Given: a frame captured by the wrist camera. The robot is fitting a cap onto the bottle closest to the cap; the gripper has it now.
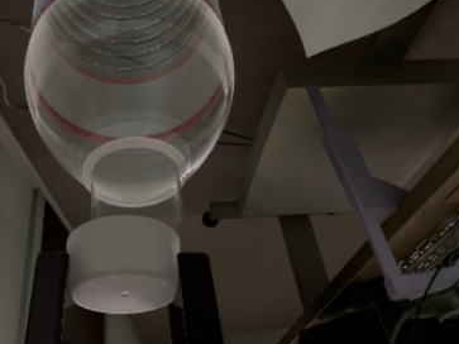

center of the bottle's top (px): (135, 178)
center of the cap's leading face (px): (123, 245)
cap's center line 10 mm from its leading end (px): (124, 283)
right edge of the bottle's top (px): (188, 176)
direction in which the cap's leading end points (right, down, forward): [-0.04, -0.87, 0.50]
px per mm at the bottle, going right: 3.7
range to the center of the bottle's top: 11.5 cm
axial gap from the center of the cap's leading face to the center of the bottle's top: 0.0212 m
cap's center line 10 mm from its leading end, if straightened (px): (124, 283)
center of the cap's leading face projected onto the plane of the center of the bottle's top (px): (121, 178)
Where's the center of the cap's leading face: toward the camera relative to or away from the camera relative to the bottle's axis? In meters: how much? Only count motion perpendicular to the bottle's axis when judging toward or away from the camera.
toward, 0.0002 m
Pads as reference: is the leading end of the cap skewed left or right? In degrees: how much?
0°
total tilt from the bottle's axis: 1°
